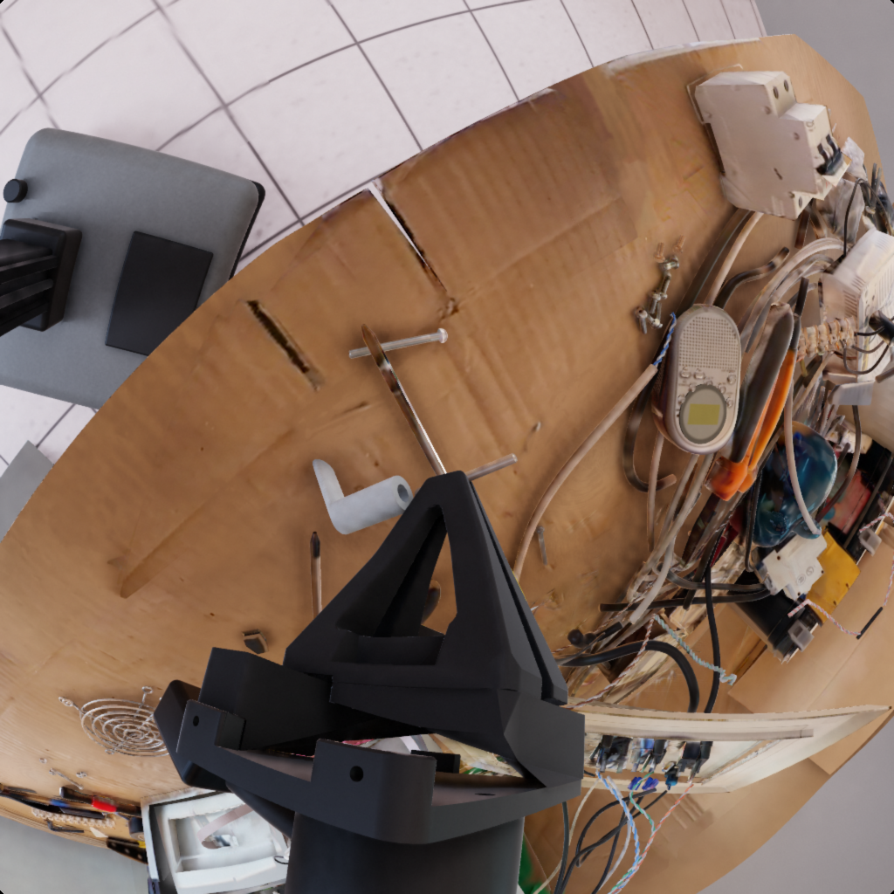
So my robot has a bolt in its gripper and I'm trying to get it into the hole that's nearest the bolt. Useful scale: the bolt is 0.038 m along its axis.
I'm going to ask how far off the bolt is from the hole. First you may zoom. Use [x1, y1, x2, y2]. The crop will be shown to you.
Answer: [370, 440, 510, 580]
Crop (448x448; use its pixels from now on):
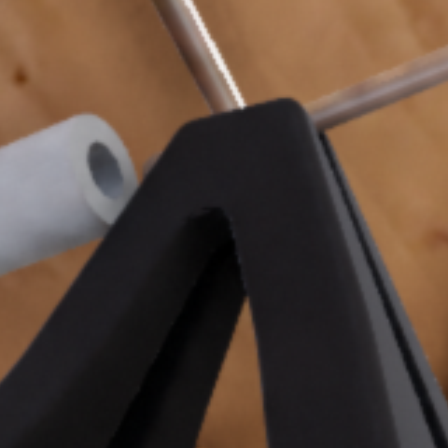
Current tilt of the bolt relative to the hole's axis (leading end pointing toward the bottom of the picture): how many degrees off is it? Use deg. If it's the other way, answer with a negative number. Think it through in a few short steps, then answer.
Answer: Leading end at (149, 184)
30 mm back along its center line: (397, 82)
If it were straight, that would be at (394, 87)
The difference has a component of 3.5 px toward the top of the picture
At about 9.76 px/mm, that's 3.5 / 9.76 = 0.4 mm
Its back end leans asin(0.4 / 30) = 1° that way, so its leading end points toward the bottom of the picture
So: 1
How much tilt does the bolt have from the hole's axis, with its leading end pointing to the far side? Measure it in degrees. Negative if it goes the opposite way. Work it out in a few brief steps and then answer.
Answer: Leading end at (149, 184)
30 mm back along its center line: (397, 82)
If it were straight, that would be at (394, 87)
The difference has a component of 5.0 px to the far side
At about 2.72 px/mm, that's 5.0 / 2.72 = 1.8 mm
Its back end leans asin(1.8 / 30) = 3° that way, so its leading end points to the near side
So: -3
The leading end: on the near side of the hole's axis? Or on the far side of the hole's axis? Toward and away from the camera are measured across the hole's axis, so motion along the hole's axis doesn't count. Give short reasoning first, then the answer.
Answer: Leading end at (149, 184), hole at (105, 170)
Gap along the axis ≈ 0.3 mm
Pushed straight in, it lands at (147, 185)
Its miss has a component of 33.4 px to the far side
Scale that way ≈ 4.35 px/mm
Offset = 33.4 / 4.35 = 7.7 mm
So: Far side
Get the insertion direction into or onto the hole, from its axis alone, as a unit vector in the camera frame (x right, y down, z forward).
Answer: [-0.86, 0.37, 0.36]
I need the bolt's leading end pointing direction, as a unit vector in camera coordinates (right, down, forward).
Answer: [-0.87, 0.39, 0.30]
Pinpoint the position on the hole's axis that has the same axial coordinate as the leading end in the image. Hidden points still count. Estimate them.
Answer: (107, 169)
